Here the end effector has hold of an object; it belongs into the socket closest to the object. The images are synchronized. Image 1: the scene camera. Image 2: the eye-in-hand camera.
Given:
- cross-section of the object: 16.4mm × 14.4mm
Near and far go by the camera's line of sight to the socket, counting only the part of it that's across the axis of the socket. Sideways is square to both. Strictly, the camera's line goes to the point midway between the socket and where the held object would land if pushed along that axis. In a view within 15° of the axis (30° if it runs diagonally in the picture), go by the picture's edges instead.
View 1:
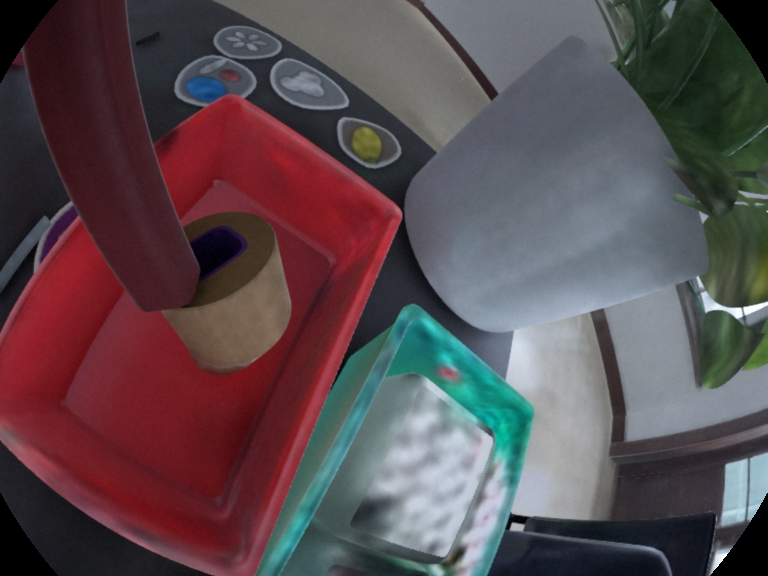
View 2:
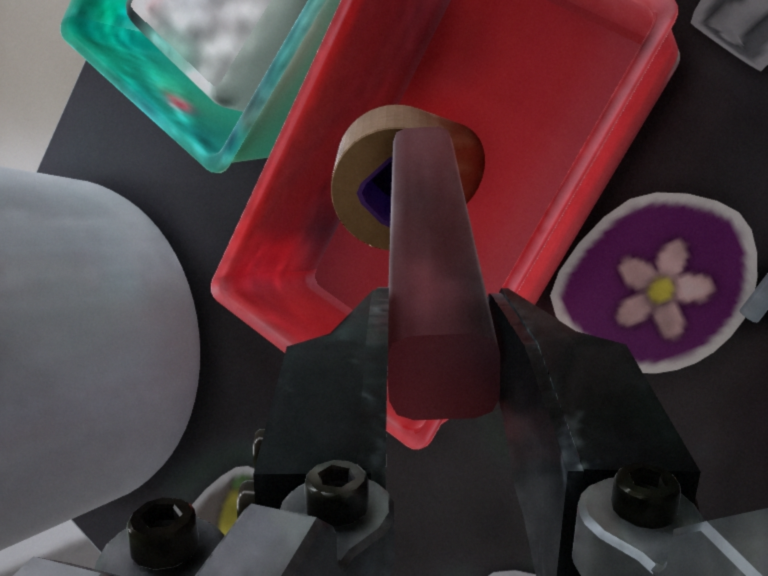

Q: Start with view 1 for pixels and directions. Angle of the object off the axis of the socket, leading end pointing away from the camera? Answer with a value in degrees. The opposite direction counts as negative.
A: 1
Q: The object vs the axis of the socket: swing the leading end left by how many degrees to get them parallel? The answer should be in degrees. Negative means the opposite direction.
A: 1
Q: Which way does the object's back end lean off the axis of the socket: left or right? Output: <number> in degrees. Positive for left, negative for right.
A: 1
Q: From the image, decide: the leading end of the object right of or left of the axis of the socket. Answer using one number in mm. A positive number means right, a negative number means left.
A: -13.0
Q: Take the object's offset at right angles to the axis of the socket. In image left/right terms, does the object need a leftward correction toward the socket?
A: No
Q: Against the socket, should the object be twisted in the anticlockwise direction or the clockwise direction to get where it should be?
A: anticlockwise
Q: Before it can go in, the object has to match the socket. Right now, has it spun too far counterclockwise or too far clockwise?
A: clockwise
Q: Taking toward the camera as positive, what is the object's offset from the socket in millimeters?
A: 5.6 mm
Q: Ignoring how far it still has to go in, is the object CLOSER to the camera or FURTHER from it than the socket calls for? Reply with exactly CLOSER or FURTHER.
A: CLOSER
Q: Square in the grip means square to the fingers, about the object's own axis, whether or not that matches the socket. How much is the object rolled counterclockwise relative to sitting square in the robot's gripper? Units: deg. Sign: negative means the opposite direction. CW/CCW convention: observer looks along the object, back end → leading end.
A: 4
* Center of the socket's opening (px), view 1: (207, 251)
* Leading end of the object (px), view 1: (168, 286)
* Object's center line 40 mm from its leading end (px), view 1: (97, 130)
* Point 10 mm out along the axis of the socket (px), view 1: (195, 220)
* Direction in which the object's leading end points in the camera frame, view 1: [-0.08, 0.65, 0.75]
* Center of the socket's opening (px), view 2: (396, 191)
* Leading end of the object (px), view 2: (422, 152)
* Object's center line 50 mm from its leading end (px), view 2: (428, 212)
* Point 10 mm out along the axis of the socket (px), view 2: (395, 204)
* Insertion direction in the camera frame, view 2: [0.02, -0.45, 0.89]
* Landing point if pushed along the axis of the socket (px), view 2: (422, 151)
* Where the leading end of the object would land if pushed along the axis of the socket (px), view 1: (170, 288)
